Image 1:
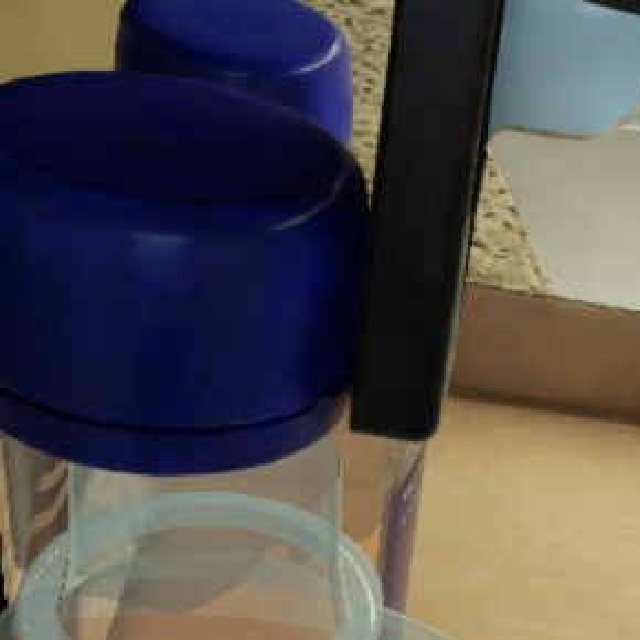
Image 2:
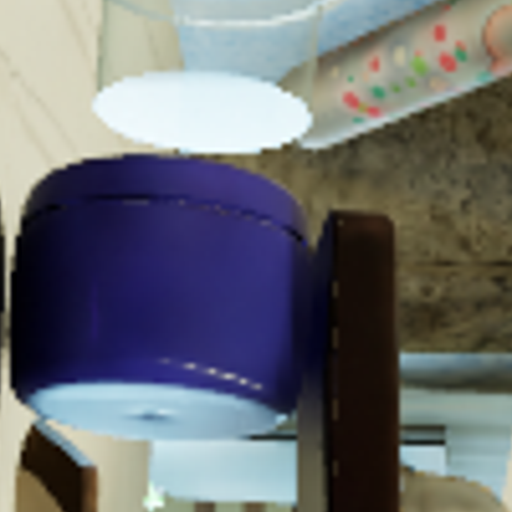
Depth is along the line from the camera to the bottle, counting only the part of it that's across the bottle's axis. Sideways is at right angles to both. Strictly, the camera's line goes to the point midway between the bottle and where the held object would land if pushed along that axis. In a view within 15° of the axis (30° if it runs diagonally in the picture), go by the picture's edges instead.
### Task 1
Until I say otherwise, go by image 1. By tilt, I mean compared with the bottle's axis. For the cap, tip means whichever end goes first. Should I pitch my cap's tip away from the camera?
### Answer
Yes.

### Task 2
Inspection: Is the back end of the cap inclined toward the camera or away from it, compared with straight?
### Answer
The back end is inclined 4° away from the camera.

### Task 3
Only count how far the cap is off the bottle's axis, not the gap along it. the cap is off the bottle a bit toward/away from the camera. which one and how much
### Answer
toward, 3 mm

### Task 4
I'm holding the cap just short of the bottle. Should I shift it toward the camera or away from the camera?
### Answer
I should shift it away from the camera.

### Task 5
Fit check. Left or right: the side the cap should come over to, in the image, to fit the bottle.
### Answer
Right
